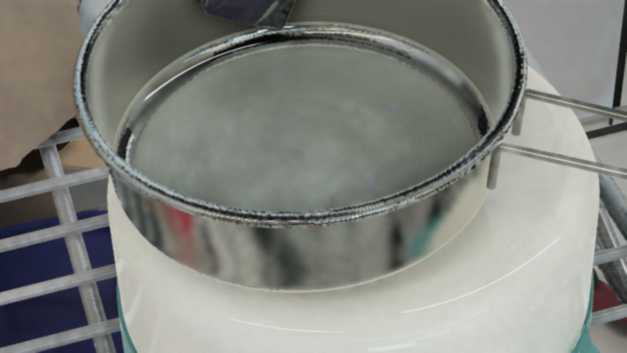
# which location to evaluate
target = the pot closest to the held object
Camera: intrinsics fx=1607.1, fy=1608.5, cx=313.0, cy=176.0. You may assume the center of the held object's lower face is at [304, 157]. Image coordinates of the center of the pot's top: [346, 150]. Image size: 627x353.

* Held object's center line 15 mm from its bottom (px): [301, 108]
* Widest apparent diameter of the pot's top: 439 px
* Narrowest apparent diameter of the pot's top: 302 px
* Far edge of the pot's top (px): [337, 13]
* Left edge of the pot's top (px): [125, 161]
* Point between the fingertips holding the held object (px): [235, 6]
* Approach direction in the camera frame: [0.04, 0.72, 0.69]
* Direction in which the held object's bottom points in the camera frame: [0.04, 0.72, 0.69]
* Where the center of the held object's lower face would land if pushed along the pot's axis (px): [307, 193]

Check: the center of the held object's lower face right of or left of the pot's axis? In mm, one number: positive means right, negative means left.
-9.8

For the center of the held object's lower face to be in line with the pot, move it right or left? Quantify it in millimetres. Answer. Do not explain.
9.8 mm right

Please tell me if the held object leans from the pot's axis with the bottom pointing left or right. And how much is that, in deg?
0°

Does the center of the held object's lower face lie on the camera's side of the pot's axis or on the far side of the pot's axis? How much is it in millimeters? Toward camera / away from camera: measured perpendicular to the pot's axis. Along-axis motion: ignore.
14.1 mm to the camera's side

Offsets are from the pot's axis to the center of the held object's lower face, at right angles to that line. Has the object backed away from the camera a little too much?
No
